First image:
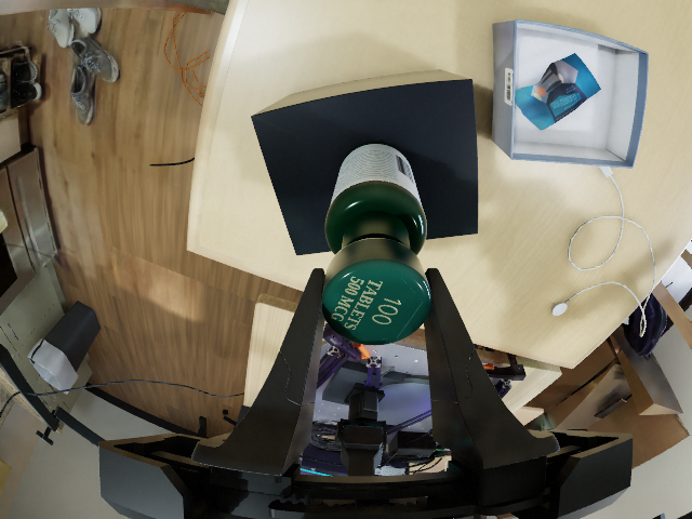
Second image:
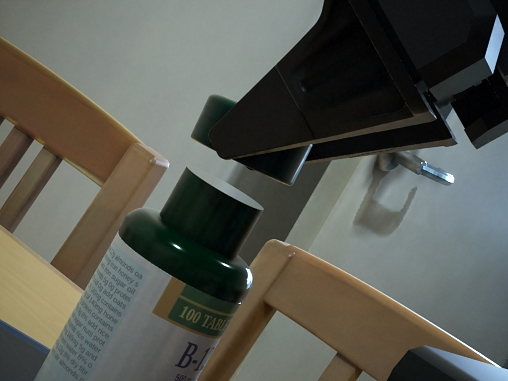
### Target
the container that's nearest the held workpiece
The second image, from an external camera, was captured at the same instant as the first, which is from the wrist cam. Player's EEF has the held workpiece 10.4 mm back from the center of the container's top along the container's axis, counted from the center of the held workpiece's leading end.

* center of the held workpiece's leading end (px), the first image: [374, 280]
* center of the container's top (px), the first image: [375, 264]
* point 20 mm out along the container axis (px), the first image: [375, 296]
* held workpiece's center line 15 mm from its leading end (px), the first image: [376, 304]
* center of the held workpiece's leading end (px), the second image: [240, 162]
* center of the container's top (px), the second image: [225, 187]
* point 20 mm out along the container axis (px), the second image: [253, 138]
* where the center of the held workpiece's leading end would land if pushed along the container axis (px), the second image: [225, 188]
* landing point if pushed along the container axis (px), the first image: [375, 264]

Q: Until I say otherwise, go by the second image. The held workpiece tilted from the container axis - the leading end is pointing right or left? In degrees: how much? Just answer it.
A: right, 4 degrees

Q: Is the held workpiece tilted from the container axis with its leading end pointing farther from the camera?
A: no

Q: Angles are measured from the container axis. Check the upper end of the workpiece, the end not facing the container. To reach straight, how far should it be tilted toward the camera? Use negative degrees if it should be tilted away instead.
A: 4°

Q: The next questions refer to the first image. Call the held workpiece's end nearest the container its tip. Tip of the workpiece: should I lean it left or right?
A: Right.

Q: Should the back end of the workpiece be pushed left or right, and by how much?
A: Left, 3°
